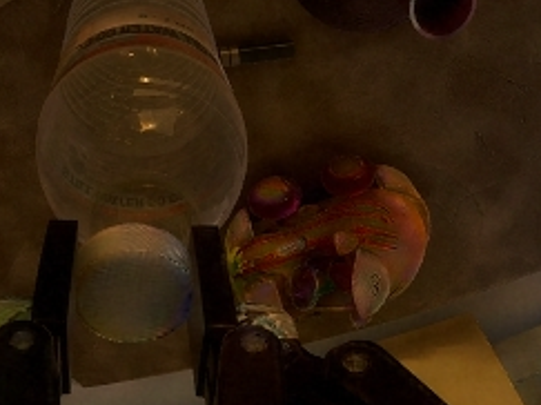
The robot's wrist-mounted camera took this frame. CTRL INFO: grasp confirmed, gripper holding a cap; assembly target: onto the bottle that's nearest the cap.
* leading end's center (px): x=132, y=272
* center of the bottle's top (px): x=145, y=251
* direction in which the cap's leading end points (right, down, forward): [-0.07, -0.34, 0.94]
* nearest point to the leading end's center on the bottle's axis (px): x=146, y=272
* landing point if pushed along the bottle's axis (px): x=132, y=252
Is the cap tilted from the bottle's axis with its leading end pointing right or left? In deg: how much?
left, 0.3°
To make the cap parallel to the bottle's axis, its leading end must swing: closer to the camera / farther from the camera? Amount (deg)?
closer, 4.0°
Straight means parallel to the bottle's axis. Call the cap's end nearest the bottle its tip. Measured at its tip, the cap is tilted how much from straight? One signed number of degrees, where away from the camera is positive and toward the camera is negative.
+4.0°
